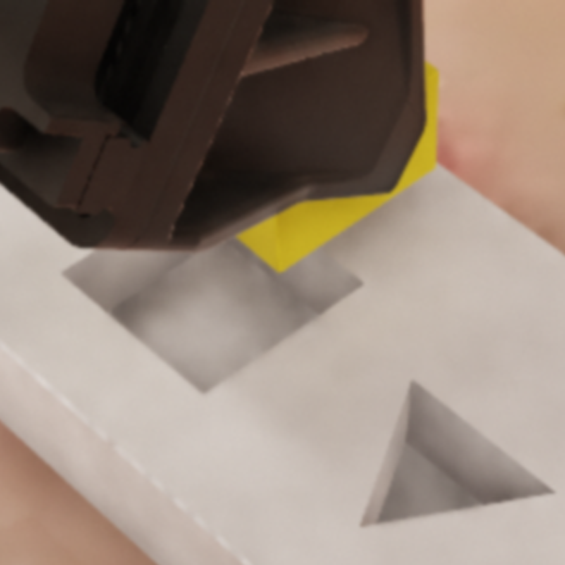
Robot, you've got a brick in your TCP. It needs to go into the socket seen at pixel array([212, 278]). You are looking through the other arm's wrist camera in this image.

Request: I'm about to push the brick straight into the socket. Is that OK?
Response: Not yet. Tilt the brick's top 4° right, pivoting on its bottom. Roll it 3° counterclockwise, as seen from its top. Move the brick 12.1 mm left and 15.5 mm closer to the camera. Then push it straight in.

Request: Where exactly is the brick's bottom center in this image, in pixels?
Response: [291, 165]

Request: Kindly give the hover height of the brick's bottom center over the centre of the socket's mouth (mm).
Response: 8.7 mm

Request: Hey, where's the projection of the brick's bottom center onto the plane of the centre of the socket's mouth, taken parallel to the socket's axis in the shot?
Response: [290, 207]
